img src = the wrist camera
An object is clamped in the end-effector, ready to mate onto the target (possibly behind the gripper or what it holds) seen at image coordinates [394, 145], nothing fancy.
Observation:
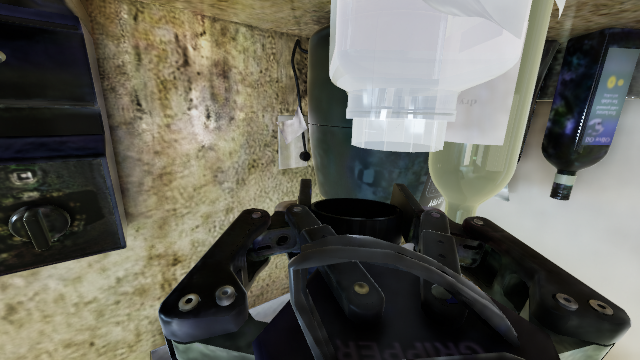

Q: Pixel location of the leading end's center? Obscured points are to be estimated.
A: [355, 206]
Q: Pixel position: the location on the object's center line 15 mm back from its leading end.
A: [354, 230]
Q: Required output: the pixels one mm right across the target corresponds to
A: 1.8
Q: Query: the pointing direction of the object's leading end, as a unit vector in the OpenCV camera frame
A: [0.03, -0.99, -0.13]
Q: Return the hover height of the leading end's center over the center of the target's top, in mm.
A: 38 mm
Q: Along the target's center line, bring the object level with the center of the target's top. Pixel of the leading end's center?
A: [359, 144]
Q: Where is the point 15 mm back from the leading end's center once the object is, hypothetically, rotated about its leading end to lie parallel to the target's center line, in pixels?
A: [354, 229]
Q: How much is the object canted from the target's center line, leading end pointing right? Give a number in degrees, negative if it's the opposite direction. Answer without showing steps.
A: -1
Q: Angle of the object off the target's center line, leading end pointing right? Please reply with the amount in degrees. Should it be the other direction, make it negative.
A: -1
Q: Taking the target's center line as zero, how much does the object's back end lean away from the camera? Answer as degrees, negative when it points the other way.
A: -7
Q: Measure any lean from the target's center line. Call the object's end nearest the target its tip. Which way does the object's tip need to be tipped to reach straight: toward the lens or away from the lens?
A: Toward the lens, by 7°.
